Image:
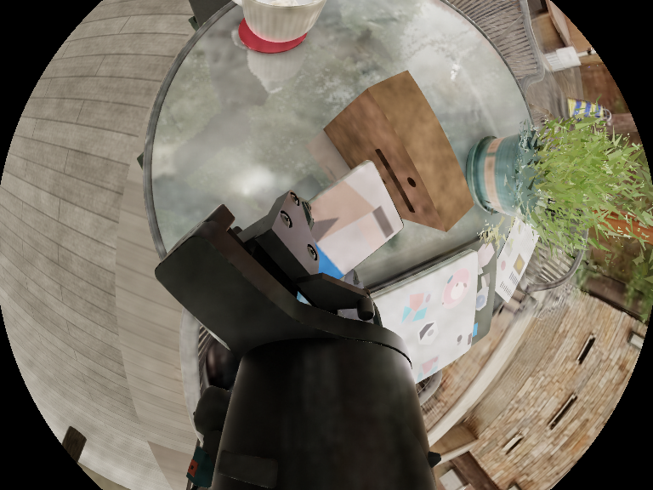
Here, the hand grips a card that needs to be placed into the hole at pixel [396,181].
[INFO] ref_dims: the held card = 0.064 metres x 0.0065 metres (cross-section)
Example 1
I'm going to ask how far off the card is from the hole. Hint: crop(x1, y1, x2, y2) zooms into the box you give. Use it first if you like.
crop(310, 80, 490, 260)
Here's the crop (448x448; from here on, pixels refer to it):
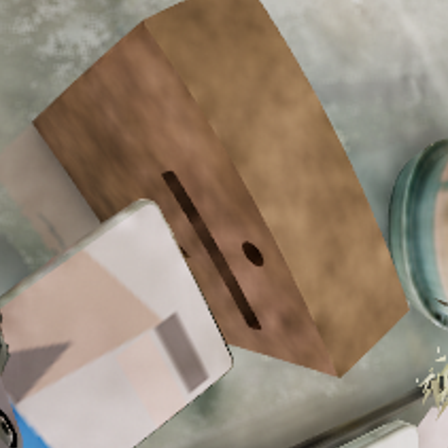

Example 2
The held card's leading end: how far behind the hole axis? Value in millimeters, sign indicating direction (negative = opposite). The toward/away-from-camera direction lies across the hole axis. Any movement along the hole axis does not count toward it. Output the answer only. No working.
-22

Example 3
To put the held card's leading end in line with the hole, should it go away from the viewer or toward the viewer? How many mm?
22 mm away

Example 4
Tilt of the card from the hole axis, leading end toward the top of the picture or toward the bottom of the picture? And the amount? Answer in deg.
0.3° down

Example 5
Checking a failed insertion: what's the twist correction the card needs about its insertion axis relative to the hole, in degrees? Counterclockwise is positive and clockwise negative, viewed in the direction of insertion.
7.6°

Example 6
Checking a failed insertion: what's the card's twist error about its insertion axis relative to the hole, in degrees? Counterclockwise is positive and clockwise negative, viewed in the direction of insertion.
-7.6°
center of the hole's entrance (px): (214, 253)
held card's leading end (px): (195, 284)
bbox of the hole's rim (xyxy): [160, 170, 263, 330]
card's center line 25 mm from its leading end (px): (133, 331)
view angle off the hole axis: 64.2°
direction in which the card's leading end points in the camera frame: [0.79, -0.61, 0.05]
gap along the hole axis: 22 mm
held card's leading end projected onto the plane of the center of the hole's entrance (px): (245, 245)
